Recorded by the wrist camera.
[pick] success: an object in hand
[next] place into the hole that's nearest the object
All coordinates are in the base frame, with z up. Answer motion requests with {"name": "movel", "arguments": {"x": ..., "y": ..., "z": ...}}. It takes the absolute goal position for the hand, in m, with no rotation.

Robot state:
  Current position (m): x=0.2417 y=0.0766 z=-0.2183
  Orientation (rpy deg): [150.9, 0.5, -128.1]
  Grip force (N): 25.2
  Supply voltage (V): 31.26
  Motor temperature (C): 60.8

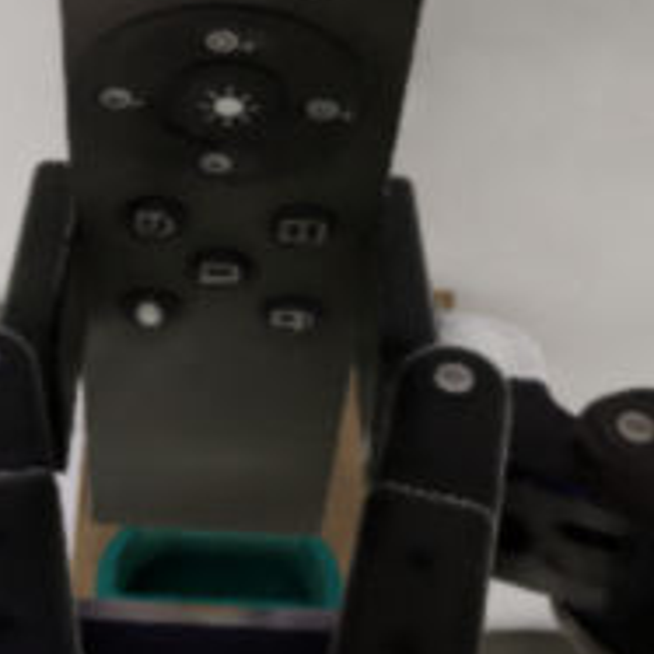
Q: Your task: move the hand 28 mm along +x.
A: {"name": "movel", "arguments": {"x": 0.2697, "y": 0.0766, "z": -0.2183}}

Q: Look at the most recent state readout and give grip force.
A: 25.2 N
